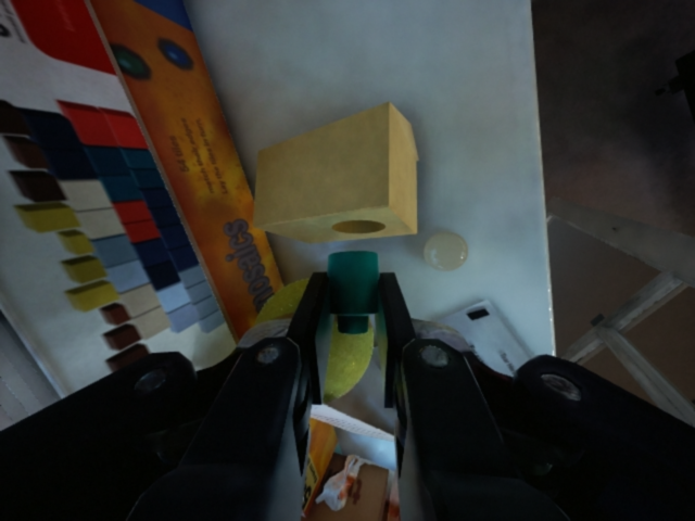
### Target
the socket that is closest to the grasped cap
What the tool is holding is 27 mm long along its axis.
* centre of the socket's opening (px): (358, 227)
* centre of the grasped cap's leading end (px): (352, 254)
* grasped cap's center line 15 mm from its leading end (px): (352, 296)
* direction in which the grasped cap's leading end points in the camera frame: [0.00, -0.99, 0.12]
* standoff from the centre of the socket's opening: 10.3 mm
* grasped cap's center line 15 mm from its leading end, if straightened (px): (351, 296)
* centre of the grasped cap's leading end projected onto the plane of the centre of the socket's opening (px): (353, 226)
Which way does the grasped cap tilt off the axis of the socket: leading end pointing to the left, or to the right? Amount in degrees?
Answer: left, 1°
